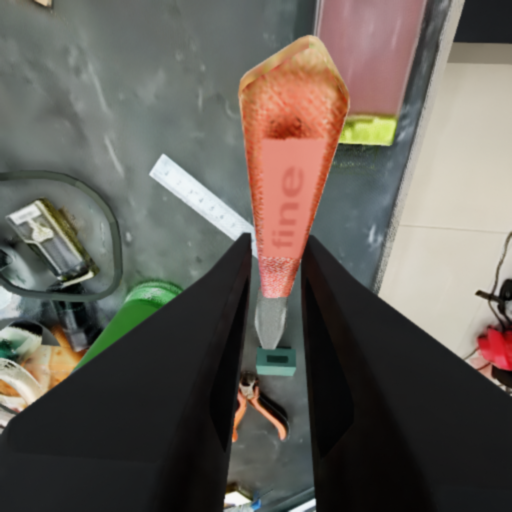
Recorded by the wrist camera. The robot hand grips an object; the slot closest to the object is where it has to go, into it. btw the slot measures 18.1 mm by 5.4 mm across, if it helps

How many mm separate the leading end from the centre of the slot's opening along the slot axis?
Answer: Hard to tell when looking along the axis: about 14 to 39 mm. A side view would help.
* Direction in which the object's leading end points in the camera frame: [0.01, 0.55, 0.83]

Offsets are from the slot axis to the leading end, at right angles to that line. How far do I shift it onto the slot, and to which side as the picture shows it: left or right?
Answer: 7 mm to the right
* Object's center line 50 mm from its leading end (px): [270, 324]
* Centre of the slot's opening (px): [277, 359]
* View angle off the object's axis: 15.1°

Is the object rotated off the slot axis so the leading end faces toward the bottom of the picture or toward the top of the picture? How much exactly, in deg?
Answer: Down, 1.0°

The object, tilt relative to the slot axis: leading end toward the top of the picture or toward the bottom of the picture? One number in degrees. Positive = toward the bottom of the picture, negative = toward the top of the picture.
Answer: 1.0
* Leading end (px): [268, 348]
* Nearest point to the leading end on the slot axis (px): [277, 351]
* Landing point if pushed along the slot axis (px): [268, 356]
